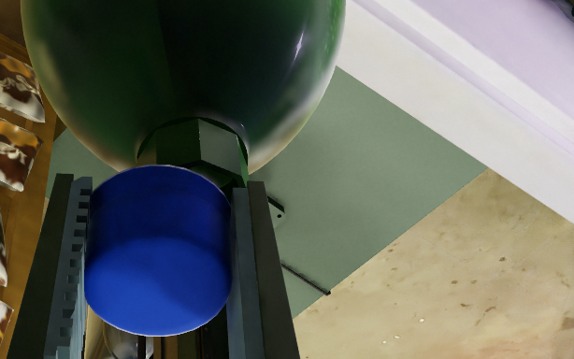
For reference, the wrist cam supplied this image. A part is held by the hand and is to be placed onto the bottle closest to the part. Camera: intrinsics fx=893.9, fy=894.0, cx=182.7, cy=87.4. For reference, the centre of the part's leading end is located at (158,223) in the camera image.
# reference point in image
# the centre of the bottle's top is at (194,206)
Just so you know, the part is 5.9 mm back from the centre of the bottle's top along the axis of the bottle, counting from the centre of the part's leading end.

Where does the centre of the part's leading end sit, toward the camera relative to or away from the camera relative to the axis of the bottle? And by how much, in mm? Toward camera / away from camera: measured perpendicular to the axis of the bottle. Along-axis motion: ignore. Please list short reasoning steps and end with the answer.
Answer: Leading end at (158,223), bottle at (194,206)
Gap along the axis ≈ 5.9 mm
Pushed straight on, it lands at (158,204)
Its miss has a component of 3.2 px toward the camera
Scale that way ≈ 3.58 px/mm
Offset = 3.2 / 3.58 = 0.9 mm
=> toward, 0.9 mm
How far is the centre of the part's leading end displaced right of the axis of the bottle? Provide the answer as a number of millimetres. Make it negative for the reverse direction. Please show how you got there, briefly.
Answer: Leading end at (158,223), bottle at (194,206)
Gap along the axis ≈ 5.9 mm
Pushed straight on, it lands at (158,204)
Its miss has a component of 36.8 px left
Scale that way ≈ 4.66 px/mm
Offset = 36.8 / 4.66 = 7.9 mm
=> -7.9
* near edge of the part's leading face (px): (155,164)
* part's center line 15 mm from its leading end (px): (156,275)
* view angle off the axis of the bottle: 41°
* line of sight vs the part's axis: 43°
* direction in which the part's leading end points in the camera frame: [-0.01, -0.56, 0.83]
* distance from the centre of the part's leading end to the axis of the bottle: 8.0 mm
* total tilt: 2°
